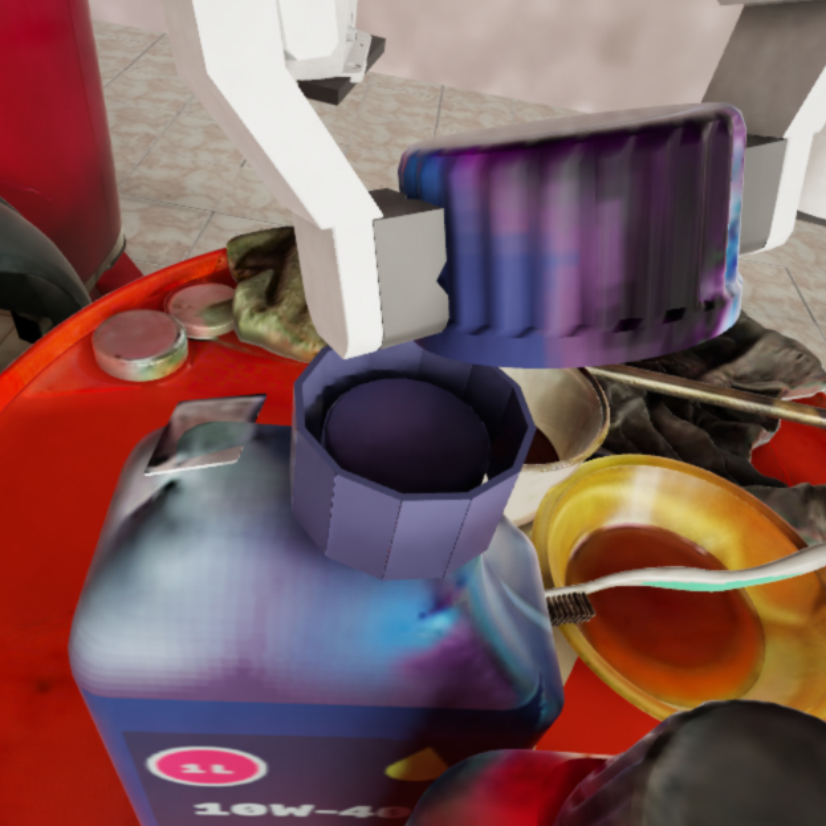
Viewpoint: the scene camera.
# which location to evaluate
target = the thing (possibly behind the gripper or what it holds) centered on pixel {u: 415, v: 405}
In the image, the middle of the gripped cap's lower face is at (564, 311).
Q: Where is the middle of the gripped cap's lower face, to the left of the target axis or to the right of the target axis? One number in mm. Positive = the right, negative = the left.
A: +19
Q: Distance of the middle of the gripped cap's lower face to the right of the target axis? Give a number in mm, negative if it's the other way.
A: +19
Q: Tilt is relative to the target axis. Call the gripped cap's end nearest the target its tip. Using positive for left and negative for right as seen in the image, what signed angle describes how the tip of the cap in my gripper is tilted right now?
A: -20°
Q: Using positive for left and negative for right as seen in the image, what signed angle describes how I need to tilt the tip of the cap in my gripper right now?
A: 20°
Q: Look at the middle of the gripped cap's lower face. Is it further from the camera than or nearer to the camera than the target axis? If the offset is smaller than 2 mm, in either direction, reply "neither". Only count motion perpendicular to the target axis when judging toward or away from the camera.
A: Further
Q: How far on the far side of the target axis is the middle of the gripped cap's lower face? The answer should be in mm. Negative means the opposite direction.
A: +7
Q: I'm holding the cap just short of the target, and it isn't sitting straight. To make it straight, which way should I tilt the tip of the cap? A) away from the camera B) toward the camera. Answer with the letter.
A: A
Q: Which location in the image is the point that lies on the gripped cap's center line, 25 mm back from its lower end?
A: (561, 136)
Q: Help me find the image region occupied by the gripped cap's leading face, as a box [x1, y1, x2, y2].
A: [409, 271, 740, 368]
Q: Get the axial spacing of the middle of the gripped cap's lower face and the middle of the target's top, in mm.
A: 22 mm
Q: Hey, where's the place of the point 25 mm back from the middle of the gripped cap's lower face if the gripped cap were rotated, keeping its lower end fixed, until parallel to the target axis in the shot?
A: (627, 152)
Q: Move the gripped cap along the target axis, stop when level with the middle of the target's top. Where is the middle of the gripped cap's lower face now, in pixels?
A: (525, 411)
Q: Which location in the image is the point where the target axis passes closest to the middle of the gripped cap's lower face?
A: (438, 301)
